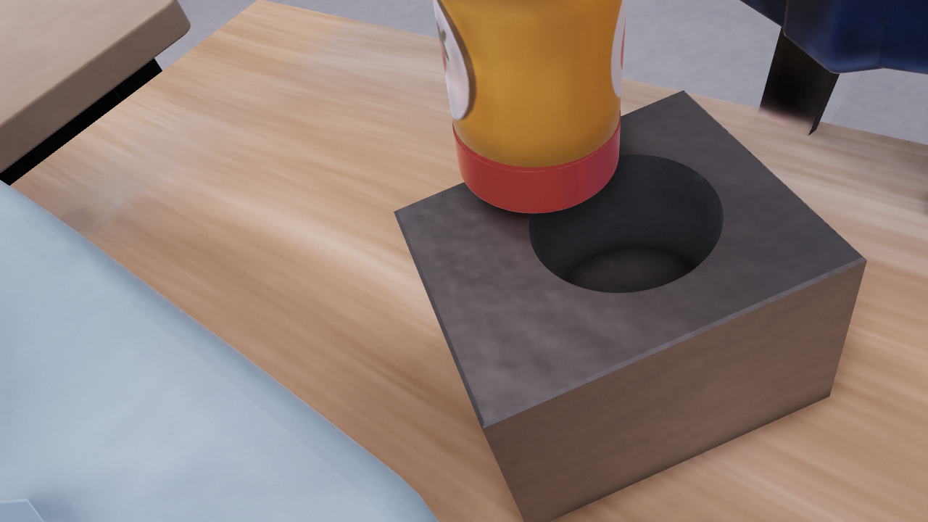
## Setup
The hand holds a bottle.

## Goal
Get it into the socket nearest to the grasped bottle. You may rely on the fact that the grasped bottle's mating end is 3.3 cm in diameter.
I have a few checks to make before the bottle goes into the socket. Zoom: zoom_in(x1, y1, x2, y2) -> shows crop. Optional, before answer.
zoom_in(330, 0, 810, 480)
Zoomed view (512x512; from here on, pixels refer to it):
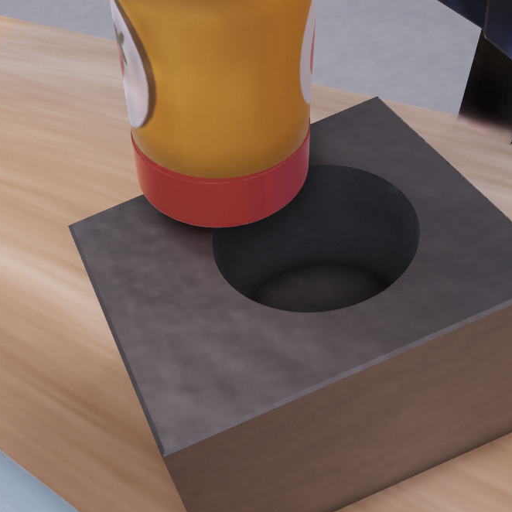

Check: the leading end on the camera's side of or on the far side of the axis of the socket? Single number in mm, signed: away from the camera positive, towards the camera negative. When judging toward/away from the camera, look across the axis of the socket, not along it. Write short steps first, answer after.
Leading end at (221, 171), socket at (312, 232)
Gap along the axis ≈ 4.0 mm
Pushed straight in, it lands at (225, 186)
Its miss has a component of 60.2 px away from the camera
Scale that way ≈ 3.64 px/mm
Offset = 60.2 / 3.64 = 16.5 mm
So: 16.5

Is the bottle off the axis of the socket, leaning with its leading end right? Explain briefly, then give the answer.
Leading end at (221, 171)
30 mm back along its center line: (214, 35)
If it were straight, that would be at (193, 37)
The difference has a component of 21.0 px right
At about 6.06 px/mm, that's 21.0 / 6.06 = 3.5 mm
Its back end leans asin(3.5 / 30) = 7° that way, so its leading end points left
So: no

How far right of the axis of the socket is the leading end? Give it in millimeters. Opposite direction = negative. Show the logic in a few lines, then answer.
Leading end at (221, 171), socket at (312, 232)
Gap along the axis ≈ 4.0 mm
Pushed straight in, it lands at (225, 186)
Its miss has a component of 78.5 px left
Scale that way ≈ 5.33 px/mm
Offset = 78.5 / 5.33 = 14.7 mm
So: -14.7
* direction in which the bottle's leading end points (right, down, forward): [0.12, 0.65, 0.75]
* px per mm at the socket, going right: 5.6
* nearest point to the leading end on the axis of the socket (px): (310, 217)
